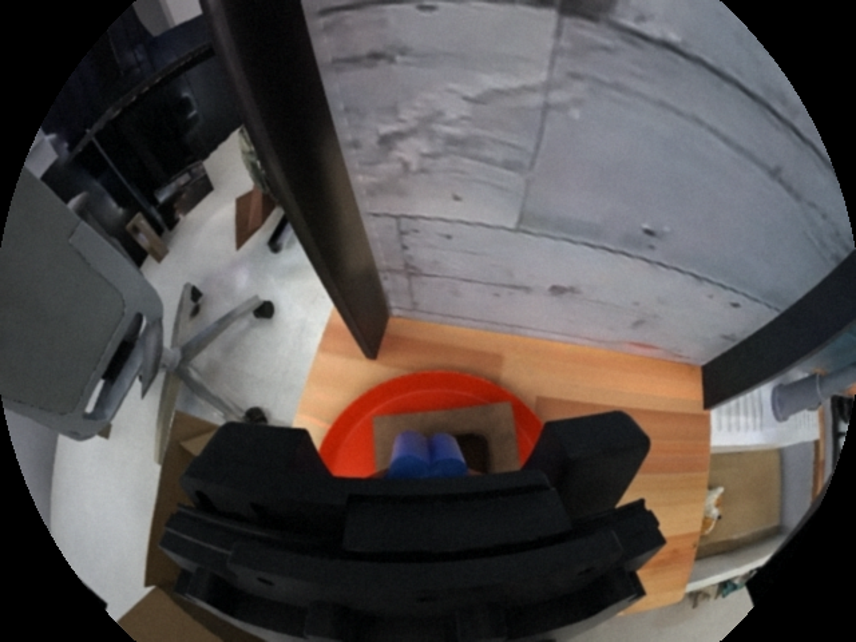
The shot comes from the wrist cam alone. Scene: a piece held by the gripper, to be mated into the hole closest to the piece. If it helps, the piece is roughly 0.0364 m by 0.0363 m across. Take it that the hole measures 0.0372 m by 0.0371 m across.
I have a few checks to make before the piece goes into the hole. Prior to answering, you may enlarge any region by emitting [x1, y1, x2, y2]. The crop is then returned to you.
[310, 360, 550, 600]
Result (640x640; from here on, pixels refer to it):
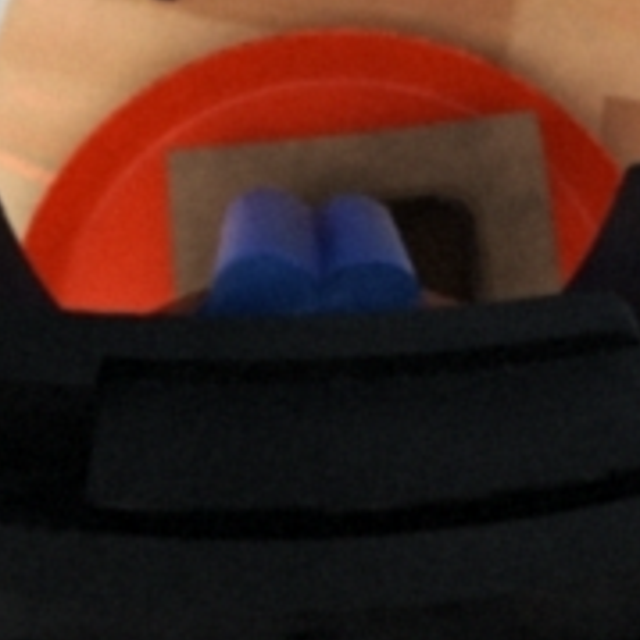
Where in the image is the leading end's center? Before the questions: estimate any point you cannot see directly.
(305, 268)
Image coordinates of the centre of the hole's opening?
(403, 272)
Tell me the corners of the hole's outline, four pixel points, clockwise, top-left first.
(318, 206), (470, 188), (489, 336), (333, 355)
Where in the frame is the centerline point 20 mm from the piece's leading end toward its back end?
(308, 306)
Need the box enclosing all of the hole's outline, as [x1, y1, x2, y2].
[318, 188, 489, 355]
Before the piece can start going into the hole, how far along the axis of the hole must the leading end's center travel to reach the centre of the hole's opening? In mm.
Hard to tell from nearly end-on: probably 15 to 35 mm. A look from the side would settle it.
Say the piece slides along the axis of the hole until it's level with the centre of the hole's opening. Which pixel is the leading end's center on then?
(312, 267)
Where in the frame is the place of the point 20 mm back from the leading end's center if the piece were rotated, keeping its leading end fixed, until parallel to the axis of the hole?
(296, 269)
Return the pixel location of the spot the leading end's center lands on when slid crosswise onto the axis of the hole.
(406, 274)
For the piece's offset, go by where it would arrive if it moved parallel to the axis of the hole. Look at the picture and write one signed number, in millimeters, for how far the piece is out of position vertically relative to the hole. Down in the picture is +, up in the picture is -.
-1.7 mm
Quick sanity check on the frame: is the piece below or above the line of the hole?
Above
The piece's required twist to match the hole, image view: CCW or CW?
CCW
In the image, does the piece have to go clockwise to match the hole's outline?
No.
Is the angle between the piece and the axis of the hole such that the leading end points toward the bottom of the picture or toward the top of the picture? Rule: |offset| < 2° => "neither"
Up
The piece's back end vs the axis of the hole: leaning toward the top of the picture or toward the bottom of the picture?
Down
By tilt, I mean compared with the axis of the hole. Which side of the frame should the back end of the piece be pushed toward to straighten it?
Left
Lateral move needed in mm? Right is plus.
21.6 mm
